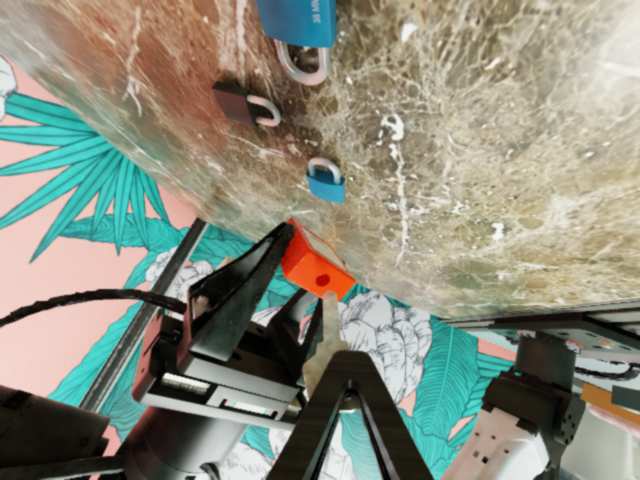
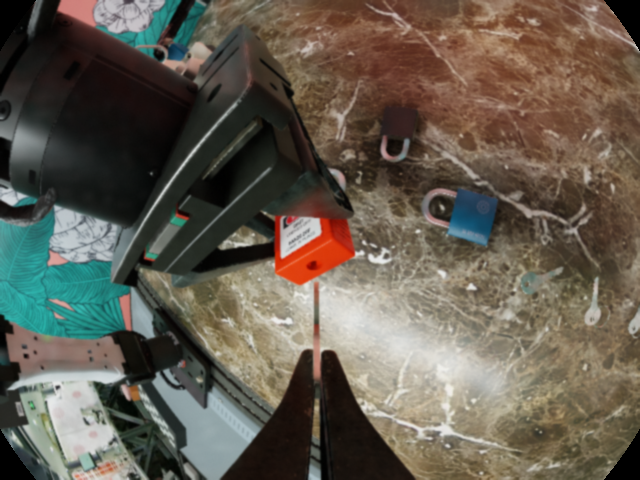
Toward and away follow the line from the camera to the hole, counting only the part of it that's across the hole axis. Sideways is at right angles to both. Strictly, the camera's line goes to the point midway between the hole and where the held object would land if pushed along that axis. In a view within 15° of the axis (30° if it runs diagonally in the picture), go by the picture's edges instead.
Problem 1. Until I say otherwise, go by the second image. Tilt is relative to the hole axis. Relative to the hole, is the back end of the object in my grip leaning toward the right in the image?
No
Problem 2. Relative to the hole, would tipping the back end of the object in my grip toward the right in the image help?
Yes
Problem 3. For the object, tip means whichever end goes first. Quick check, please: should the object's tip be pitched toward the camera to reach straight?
Yes
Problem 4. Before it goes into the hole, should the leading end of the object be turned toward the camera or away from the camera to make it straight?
toward
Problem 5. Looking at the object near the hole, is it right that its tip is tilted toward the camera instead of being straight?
No
